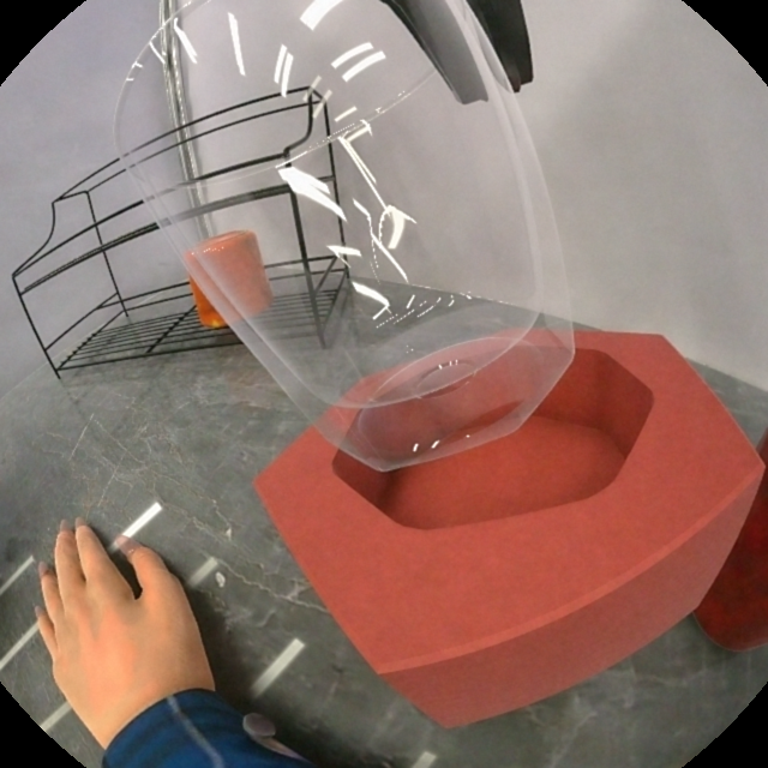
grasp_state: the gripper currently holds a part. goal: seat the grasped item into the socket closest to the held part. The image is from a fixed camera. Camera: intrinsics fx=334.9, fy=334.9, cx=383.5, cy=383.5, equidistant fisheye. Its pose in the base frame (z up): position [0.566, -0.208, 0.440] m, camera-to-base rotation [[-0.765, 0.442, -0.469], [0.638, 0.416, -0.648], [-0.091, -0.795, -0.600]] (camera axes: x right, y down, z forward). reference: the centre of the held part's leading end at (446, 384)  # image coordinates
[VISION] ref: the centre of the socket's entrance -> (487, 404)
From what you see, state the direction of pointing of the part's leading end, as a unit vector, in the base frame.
[-0.12, 0.40, -0.91]
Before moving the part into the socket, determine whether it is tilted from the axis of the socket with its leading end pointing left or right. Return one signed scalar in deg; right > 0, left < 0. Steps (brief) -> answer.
Leading end at (446, 384)
50 mm back along its center line: (358, 197)
If it were straight, that would be at (384, 188)
The difference has a component of 26.6 px left
At about 4.4 px/mm, that's 26.6 / 4.4 = 6.0 mm
Its rear end leans asin(6.0 / 50) = 7° that way, so its leading end points right
Answer: +7
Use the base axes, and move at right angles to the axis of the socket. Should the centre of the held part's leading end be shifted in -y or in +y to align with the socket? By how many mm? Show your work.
Move right ≈ 8.6 mm, along [-0.72, 0.65, 0.25]
Move away from the camera ≈ -5.9 mm, along [-0.69, -0.67, -0.26]
y: 8.6 × 0.65 + -5.9 × -0.67 = 9.5 mm
Answer: +y, 9.5 mm
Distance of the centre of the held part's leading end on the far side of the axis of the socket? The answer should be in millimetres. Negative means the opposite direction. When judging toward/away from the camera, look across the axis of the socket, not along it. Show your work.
Leading end at (446, 384), socket at (487, 404)
Gap along the axis ≈ 5.2 mm
Pushed straight in, it lands at (451, 402)
Its miss has a component of 10.5 px away from the camera
Scale that way ≈ 1.77 px/mm
Offset = 10.5 / 1.77 = 5.9 mm
Answer: +5.9
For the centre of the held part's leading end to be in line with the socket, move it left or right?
Right
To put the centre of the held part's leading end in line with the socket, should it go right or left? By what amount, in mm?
Right, 8.6 mm
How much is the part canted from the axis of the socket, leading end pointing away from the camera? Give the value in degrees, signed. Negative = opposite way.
+3
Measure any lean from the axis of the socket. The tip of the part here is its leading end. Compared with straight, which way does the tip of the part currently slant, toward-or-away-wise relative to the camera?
Away from the camera
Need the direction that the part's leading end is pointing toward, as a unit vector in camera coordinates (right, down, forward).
[0.43, 0.83, 0.35]
